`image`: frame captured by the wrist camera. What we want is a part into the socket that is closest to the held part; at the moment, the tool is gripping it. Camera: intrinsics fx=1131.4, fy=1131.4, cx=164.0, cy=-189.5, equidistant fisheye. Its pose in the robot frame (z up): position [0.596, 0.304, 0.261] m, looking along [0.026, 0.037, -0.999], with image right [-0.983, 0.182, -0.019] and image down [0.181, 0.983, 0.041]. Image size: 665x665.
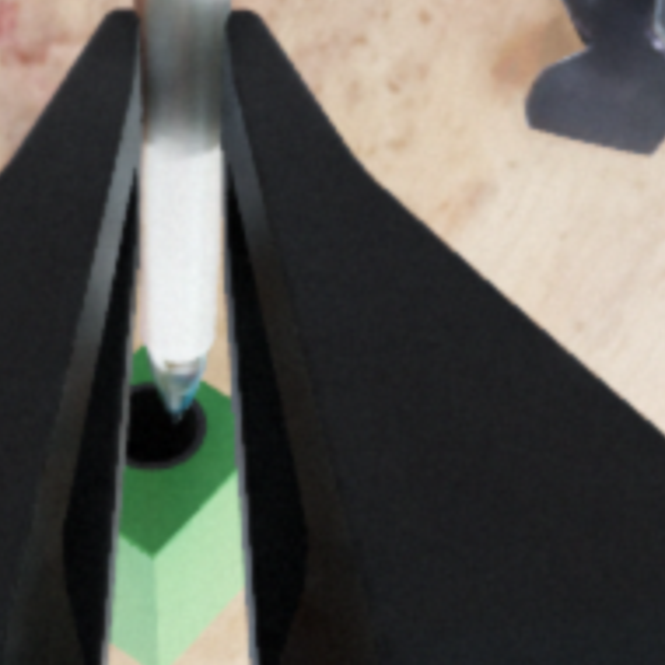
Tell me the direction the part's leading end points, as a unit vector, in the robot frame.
[0.17, 0.87, -0.47]

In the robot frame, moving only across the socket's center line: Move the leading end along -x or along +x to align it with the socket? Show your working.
Move right ≈ -3.5 mm, along [-0.99, 0.17, -0.03]
Move to the far side ≈ 0.2 mm, along [-0.04, -0.41, -0.91]
x: -3.5 × -0.99 + 0.2 × -0.04 = 3.5 mm
Answer: +x

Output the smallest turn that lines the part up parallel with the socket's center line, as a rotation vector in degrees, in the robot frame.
[4, 0, 1]

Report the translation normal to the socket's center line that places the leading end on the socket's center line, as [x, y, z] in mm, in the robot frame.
[3.5, -0.7, -0.1]

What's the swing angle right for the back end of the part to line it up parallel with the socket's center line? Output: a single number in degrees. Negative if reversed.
0

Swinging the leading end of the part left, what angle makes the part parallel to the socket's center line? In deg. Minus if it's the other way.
0

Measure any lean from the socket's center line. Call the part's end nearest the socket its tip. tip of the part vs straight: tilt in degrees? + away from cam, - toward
+4°

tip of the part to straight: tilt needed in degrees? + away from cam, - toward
-4°
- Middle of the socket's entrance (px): (152, 425)
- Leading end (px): (176, 422)
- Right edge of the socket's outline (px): (198, 424)
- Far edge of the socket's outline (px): (151, 389)
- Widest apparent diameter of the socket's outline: 92 px
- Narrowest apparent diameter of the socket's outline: 74 px
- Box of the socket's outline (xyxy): [105, 389, 198, 463]
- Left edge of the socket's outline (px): (105, 425)
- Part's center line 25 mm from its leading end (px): (177, 332)
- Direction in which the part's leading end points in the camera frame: [0.00, 0.86, 0.50]
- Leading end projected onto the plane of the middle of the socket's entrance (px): (176, 426)
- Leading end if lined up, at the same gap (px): (152, 421)
